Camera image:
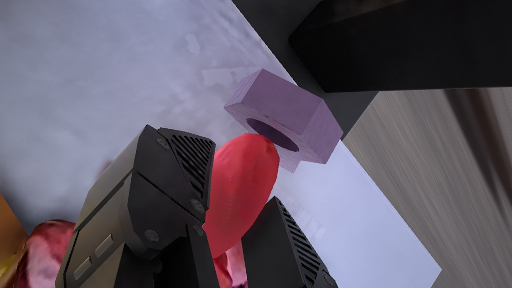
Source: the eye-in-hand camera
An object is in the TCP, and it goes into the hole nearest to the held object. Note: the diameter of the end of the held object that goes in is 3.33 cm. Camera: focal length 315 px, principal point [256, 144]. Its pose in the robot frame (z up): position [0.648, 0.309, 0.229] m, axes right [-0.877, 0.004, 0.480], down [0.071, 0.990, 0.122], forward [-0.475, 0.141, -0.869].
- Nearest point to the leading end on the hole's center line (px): [267, 143]
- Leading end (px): [267, 140]
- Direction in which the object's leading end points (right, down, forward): [0.59, -0.78, 0.22]
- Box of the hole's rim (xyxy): [246, 117, 299, 151]
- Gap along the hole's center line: 5.8 mm
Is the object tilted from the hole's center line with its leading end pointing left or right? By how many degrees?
Right, 6°
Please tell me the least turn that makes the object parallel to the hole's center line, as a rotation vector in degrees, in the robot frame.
[0, 0, 6]
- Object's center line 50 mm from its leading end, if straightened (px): [216, 223]
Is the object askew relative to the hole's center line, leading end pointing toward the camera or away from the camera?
Away
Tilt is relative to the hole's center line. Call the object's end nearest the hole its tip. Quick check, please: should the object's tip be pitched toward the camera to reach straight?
Yes
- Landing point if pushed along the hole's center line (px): [272, 131]
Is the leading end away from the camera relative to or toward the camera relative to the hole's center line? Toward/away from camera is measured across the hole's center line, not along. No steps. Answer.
Toward
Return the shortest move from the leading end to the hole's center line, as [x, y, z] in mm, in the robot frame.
[-4.5, 3.3, -7.8]
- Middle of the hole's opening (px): [272, 135]
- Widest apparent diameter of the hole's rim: 61 px
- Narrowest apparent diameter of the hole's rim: 13 px
